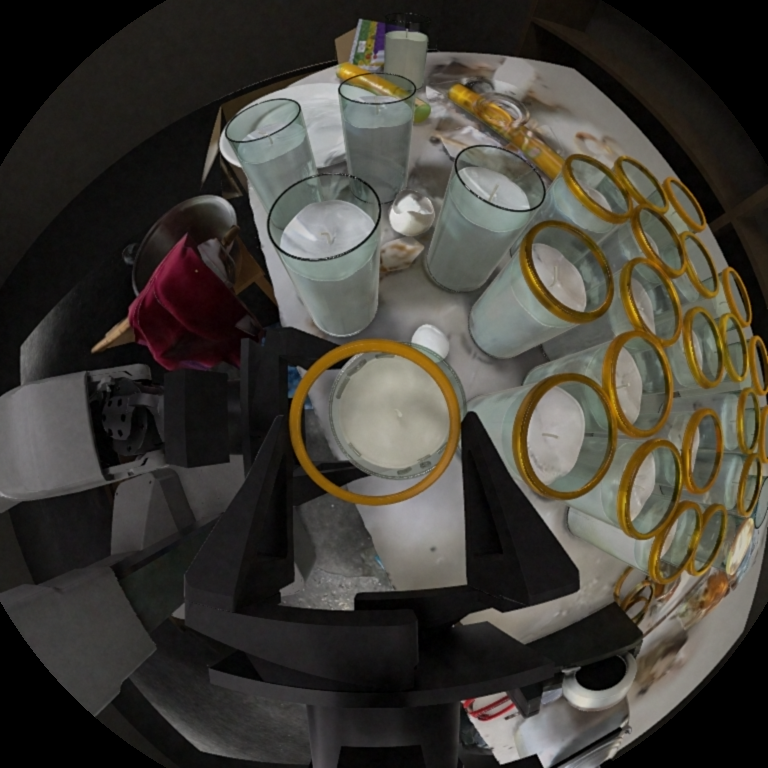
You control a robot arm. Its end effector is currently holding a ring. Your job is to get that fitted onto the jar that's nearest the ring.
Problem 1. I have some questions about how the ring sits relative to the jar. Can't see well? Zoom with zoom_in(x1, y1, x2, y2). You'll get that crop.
zoom_in(140, 250, 490, 600)
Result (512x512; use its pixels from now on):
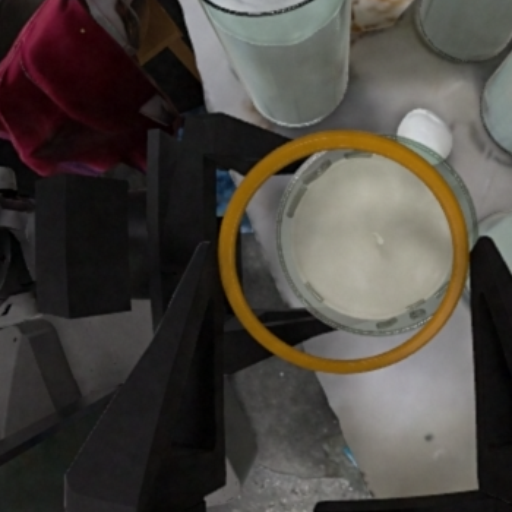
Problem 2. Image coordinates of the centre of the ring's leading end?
(343, 254)
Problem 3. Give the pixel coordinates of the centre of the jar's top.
(378, 234)
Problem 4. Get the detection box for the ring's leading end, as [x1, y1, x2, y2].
[223, 129, 464, 364]
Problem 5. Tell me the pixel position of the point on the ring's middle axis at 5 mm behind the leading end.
(344, 258)
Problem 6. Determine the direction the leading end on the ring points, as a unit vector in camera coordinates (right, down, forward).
[-0.03, -0.12, 0.99]
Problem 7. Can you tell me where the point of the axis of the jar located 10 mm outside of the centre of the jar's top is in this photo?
(380, 233)
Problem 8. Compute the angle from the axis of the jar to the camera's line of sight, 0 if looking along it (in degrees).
3
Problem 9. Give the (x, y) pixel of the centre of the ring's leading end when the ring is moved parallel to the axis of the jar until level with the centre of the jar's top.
(344, 253)
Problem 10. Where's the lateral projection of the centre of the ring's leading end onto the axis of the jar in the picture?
(380, 233)
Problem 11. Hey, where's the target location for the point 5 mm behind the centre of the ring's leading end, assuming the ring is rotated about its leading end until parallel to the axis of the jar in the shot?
(343, 255)
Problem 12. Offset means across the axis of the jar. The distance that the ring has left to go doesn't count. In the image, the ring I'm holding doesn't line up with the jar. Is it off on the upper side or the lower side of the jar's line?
lower
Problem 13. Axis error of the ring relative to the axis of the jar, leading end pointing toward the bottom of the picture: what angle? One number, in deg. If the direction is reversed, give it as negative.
-13
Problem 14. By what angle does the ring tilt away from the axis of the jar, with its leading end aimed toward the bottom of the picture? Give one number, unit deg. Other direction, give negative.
-13
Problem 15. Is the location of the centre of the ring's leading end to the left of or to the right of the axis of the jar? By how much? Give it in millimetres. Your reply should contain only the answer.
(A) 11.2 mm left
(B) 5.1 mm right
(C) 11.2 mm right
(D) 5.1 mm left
A
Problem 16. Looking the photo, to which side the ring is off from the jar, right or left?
Left
